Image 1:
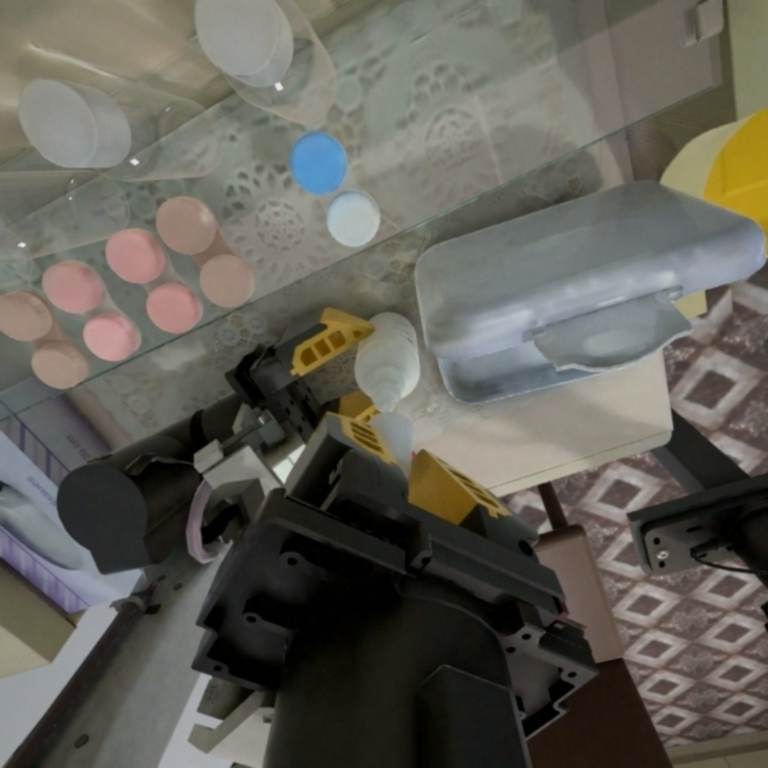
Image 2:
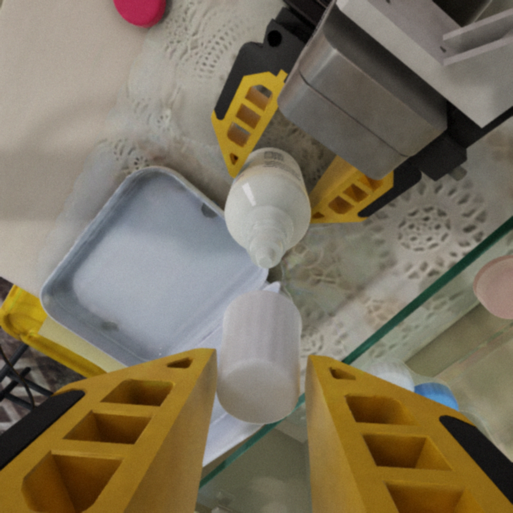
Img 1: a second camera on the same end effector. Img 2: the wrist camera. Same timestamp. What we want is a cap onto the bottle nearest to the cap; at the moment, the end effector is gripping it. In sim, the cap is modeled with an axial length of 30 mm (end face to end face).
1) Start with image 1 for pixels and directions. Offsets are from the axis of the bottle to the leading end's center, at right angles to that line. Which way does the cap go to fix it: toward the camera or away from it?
Away from the camera, 5 mm.
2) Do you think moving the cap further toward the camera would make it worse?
Yes
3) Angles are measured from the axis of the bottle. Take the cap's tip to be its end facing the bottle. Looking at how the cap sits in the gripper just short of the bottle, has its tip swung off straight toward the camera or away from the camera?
Its tip has swung 4° toward the camera.
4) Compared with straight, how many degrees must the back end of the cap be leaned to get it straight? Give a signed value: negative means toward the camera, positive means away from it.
-4°
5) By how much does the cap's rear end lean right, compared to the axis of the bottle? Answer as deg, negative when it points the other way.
-2
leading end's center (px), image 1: (390, 431)
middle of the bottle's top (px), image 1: (385, 409)
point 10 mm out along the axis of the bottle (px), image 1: (385, 418)
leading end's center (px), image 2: (262, 323)
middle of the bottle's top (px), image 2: (265, 262)
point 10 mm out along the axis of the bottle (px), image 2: (264, 275)
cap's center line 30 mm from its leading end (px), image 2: (257, 395)
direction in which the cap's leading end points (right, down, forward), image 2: [0.06, -0.39, 0.92]
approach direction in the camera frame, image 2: [0.05, -0.46, 0.89]
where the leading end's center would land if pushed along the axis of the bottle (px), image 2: (265, 275)
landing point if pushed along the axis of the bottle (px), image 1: (390, 401)
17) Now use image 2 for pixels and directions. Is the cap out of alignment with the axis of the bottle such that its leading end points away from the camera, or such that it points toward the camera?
away
